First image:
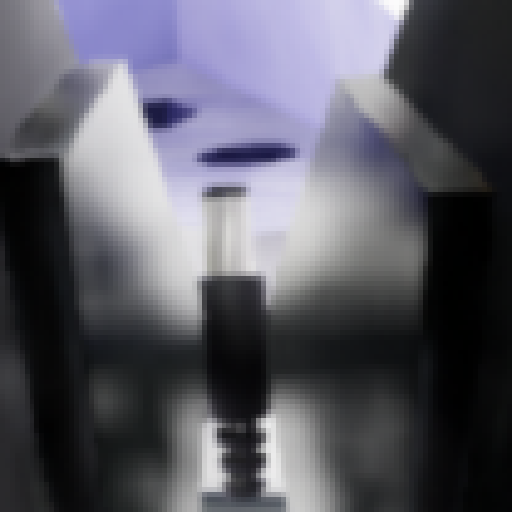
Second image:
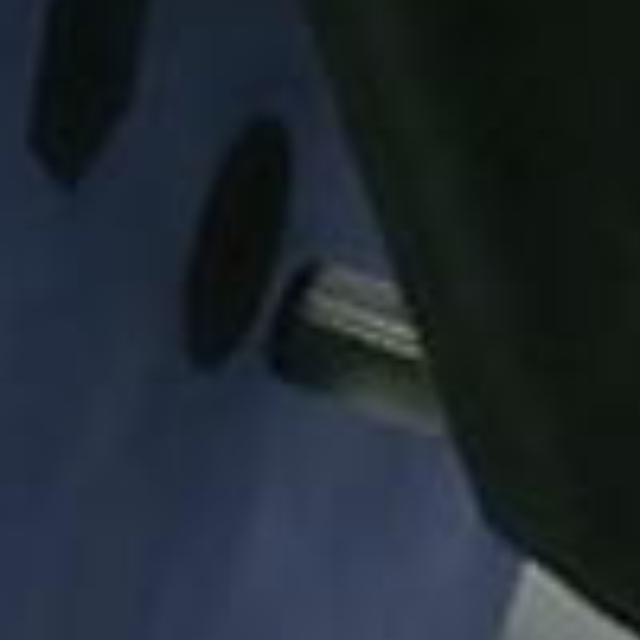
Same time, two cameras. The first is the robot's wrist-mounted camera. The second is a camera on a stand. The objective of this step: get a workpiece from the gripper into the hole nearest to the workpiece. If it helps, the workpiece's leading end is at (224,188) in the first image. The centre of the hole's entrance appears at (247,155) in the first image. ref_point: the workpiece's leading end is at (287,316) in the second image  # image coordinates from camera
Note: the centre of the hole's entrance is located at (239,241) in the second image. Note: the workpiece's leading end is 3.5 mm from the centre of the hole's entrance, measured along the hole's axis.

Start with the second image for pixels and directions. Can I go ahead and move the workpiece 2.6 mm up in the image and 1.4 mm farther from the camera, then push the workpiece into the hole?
Not yet. Swing the workpiece's back end 4 degrees up in the image and 4 degrees closer to the camera, pivoting on its leading end. Then make that move, and guide it straight in.
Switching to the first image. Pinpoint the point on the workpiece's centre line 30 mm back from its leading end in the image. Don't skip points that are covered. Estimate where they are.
(241,445)
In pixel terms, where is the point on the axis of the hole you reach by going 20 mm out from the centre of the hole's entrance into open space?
(260,329)
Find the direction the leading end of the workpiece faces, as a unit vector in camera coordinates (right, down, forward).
[-0.06, -1.00, -0.02]
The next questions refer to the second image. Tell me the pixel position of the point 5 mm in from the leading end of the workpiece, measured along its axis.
(394,354)
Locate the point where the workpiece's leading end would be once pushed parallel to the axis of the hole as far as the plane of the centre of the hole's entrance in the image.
(214,296)
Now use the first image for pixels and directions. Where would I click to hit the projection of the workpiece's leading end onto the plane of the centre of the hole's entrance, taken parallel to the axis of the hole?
(222,158)
